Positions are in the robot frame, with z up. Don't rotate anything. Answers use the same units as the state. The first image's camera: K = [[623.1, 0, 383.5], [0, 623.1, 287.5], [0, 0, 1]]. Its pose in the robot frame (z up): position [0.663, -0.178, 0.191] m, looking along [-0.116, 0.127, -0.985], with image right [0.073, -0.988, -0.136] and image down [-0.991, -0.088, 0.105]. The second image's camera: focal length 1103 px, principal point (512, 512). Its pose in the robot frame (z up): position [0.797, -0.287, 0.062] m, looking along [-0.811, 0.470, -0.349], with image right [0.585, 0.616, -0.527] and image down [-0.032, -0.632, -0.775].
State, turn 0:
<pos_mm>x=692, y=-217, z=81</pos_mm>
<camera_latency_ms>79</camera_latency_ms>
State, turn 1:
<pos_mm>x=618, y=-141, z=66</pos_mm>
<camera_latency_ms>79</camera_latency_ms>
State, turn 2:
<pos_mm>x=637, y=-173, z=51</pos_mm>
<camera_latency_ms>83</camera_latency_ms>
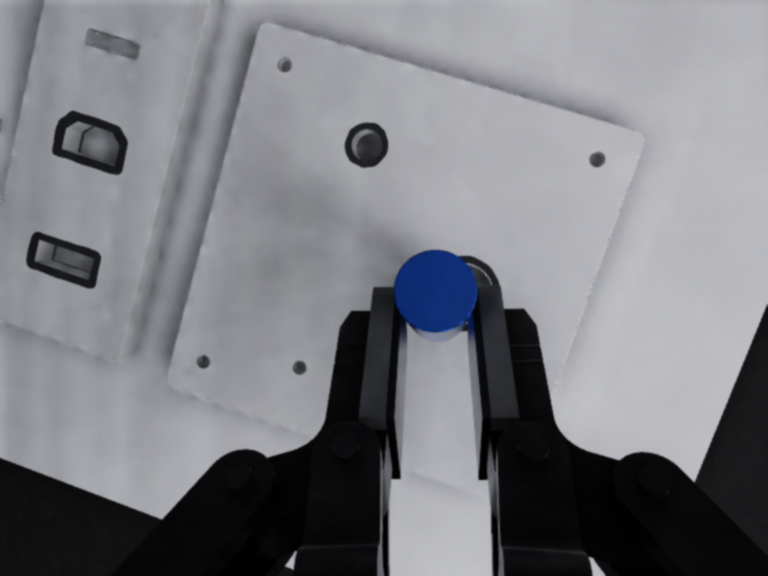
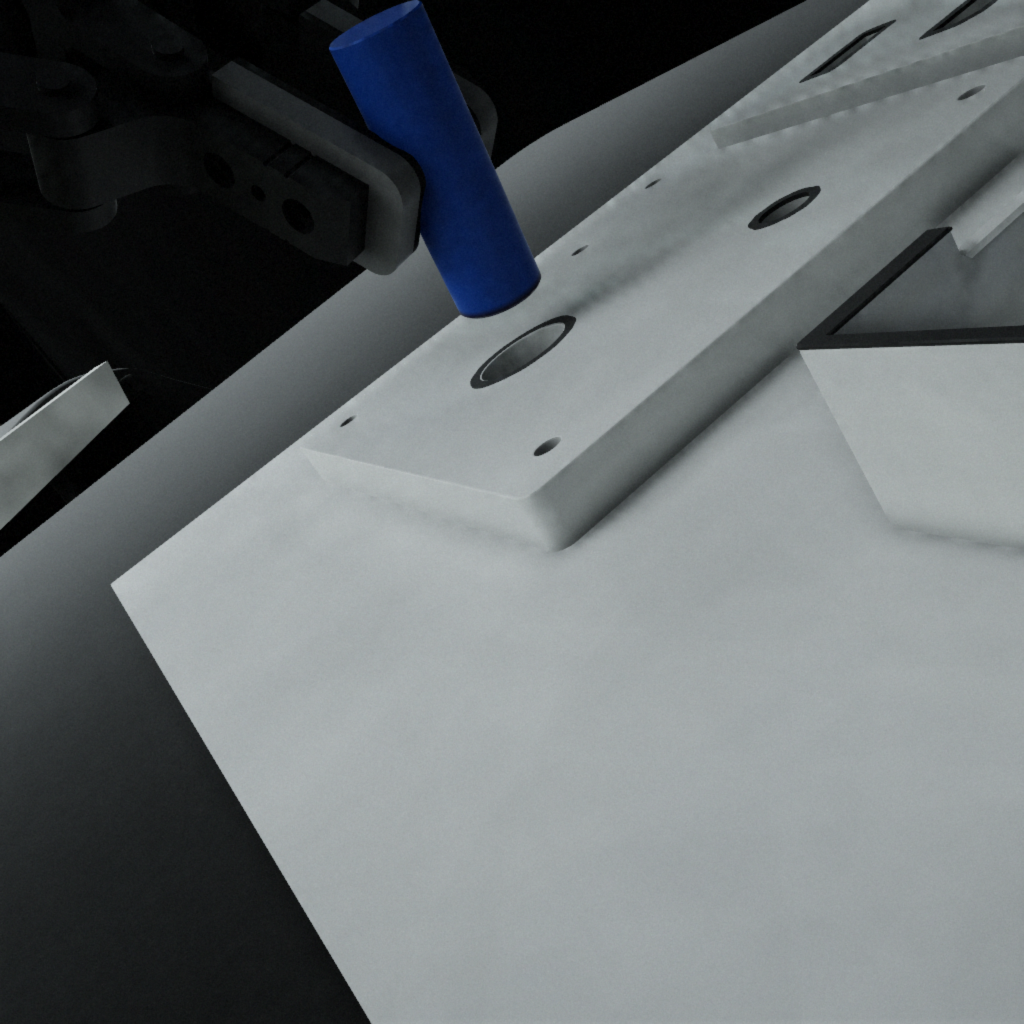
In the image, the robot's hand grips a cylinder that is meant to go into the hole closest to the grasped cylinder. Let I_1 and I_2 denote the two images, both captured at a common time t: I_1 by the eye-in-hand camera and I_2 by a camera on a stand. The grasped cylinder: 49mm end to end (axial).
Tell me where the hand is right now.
x=637, y=-173, z=51
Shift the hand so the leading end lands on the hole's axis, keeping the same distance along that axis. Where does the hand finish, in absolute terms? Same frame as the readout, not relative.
x=642, y=-179, z=51
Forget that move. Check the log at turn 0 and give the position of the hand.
x=692, y=-217, z=81
